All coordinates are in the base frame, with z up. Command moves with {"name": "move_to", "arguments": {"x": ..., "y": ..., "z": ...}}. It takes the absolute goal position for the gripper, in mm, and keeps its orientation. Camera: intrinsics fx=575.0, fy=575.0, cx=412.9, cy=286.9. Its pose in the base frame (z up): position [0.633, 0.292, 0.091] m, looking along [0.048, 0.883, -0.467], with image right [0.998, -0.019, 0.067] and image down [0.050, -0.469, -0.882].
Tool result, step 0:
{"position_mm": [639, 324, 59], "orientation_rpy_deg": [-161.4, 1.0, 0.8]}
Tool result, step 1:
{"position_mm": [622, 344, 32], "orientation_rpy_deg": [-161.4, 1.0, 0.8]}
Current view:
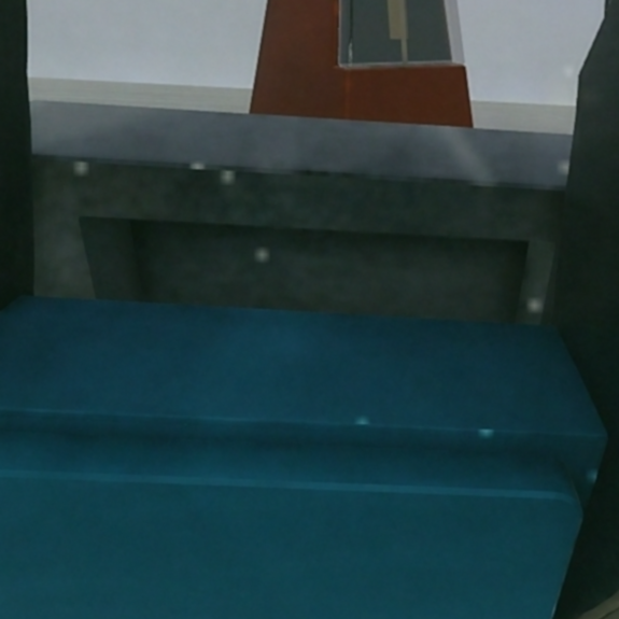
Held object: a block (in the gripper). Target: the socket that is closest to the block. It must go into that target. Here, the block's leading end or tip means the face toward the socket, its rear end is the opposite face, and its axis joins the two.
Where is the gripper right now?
[622, 344, 32]
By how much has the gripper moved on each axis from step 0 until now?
[-17, 20, -27]
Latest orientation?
[-161.4, 1.0, 0.8]
